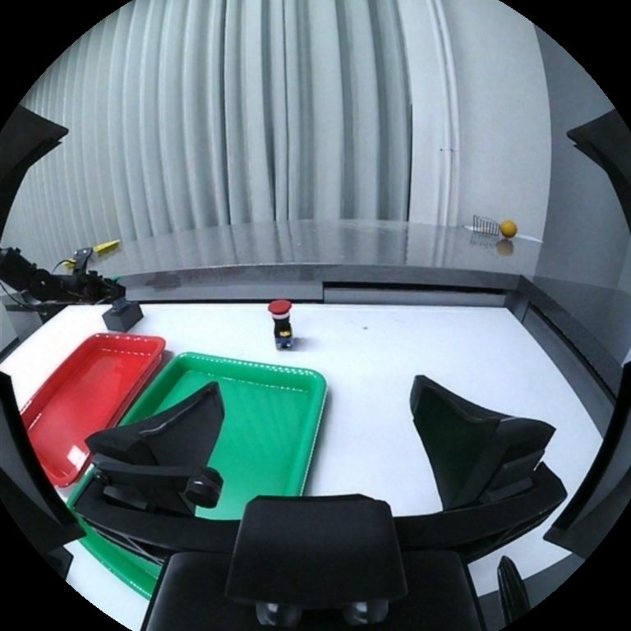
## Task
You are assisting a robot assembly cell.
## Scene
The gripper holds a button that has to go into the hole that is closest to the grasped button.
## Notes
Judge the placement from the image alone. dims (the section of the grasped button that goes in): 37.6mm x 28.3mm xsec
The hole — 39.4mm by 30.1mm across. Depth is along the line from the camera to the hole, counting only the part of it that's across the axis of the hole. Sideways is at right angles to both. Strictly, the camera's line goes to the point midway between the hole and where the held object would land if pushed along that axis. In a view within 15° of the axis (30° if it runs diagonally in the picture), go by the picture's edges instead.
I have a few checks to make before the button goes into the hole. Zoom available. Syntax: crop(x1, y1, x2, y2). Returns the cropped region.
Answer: crop(60, 240, 160, 340)
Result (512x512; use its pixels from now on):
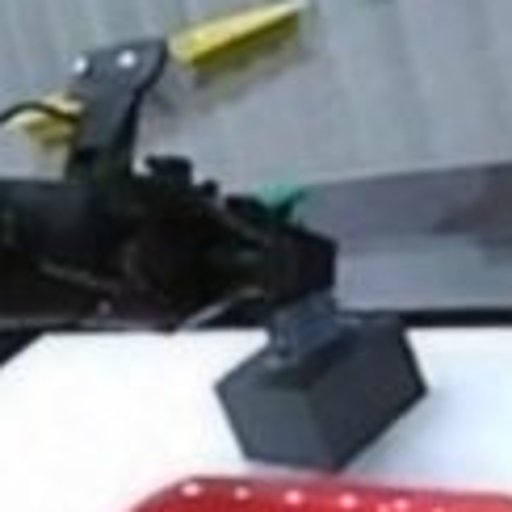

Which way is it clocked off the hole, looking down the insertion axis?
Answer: Clockwise

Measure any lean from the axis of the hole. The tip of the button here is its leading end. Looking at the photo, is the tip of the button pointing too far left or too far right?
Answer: It's pointing too far left.

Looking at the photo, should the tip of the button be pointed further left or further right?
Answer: It should be pointed further right.

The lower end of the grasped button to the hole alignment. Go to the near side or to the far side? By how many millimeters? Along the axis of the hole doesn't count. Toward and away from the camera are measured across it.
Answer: Can't tell exactly from this view: somewhere between 2 mm to the far side and 29 mm to the far side. I'd look again from closer, or from another side.

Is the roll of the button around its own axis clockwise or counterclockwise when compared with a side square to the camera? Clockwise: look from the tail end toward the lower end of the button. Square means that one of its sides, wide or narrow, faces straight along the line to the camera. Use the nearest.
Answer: Counterclockwise

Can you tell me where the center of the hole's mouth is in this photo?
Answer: x=314, y=342

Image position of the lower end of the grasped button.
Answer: x=305, y=342

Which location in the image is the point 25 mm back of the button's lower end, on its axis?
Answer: x=292, y=294

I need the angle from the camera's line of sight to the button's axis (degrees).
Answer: 71

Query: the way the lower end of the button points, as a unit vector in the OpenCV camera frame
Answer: [-0.03, 0.89, 0.45]

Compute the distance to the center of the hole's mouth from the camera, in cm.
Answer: 67.8 cm

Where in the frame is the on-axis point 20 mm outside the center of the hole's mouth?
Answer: x=300, y=305

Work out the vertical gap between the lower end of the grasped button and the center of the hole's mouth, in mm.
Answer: 4

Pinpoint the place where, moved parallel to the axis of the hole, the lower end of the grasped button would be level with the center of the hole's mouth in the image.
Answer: x=308, y=350

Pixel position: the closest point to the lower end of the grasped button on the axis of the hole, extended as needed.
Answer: x=311, y=334
